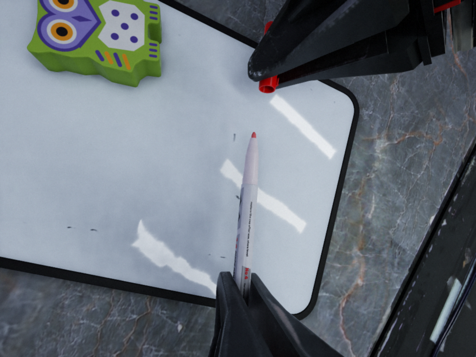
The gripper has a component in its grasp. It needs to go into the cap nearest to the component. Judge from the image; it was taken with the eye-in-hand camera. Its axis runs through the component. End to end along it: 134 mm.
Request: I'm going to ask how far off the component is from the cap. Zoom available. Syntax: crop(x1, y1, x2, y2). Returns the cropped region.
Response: crop(180, 60, 310, 190)
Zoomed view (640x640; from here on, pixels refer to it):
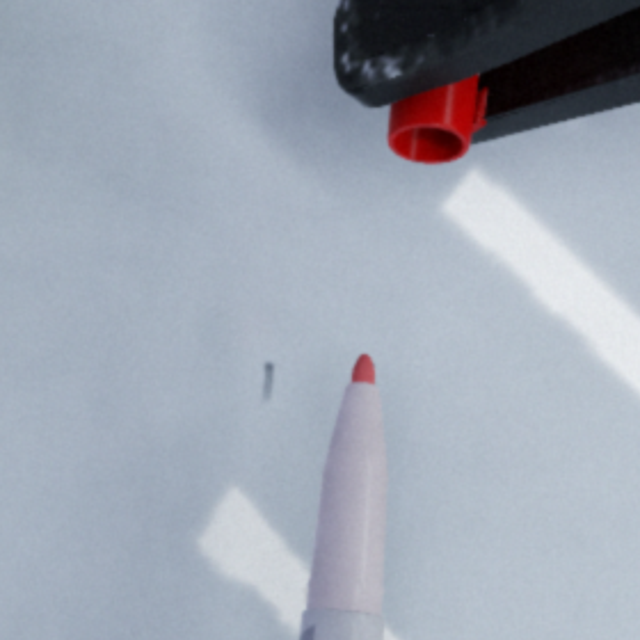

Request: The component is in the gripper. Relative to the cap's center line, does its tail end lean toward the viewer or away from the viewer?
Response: toward

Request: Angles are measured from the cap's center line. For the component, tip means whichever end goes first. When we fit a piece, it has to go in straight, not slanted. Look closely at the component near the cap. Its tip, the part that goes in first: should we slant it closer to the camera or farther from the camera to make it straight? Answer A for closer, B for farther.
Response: A

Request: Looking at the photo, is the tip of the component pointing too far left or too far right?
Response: It's pointing too far left.

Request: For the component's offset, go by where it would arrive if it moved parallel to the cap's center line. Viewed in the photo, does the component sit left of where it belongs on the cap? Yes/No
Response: Yes

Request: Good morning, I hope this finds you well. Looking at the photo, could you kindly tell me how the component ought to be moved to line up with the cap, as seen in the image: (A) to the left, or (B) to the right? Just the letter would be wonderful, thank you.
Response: B
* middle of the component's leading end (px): (365, 354)
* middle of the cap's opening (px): (428, 144)
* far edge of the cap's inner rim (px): (425, 161)
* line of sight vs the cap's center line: 63°
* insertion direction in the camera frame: [0.12, -0.99, 0.08]
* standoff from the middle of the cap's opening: 27.8 mm
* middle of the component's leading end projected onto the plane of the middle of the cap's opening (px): (389, 142)
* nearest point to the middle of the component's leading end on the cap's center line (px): (404, 358)
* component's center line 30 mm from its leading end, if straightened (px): (338, 592)
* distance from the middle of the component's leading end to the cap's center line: 5.0 mm
